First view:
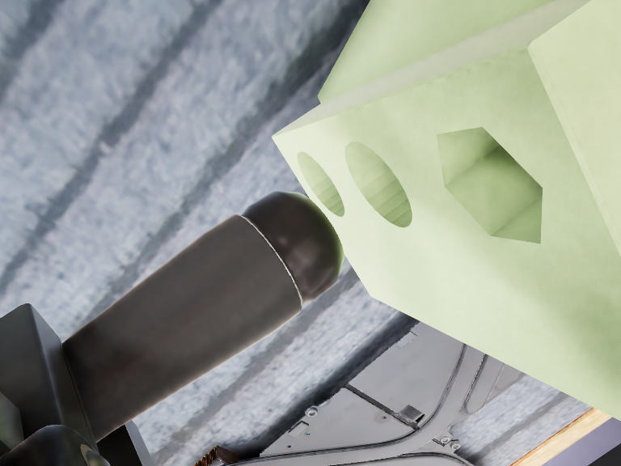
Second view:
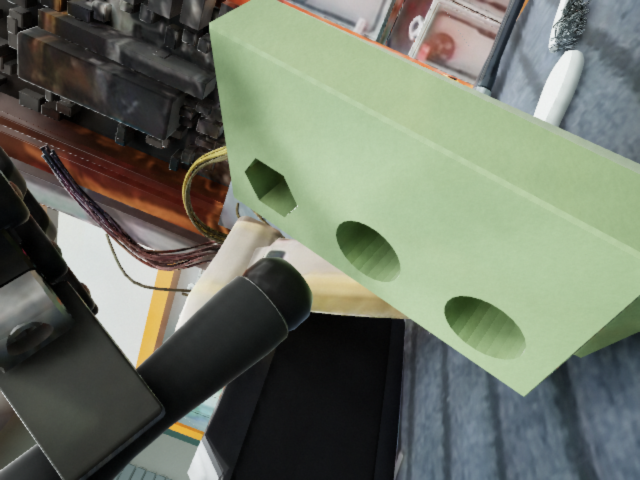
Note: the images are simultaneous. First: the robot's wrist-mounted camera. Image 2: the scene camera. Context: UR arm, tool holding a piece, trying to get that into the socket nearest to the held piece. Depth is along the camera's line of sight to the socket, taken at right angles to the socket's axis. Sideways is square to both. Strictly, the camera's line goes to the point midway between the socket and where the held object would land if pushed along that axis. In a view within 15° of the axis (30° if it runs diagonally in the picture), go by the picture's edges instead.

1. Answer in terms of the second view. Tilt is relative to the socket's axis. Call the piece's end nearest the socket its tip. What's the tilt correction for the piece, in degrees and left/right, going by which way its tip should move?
5° left

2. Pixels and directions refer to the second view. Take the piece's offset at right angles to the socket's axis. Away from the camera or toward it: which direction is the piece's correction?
Toward the camera.

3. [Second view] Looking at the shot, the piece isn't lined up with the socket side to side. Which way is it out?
Left

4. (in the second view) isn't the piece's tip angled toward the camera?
yes
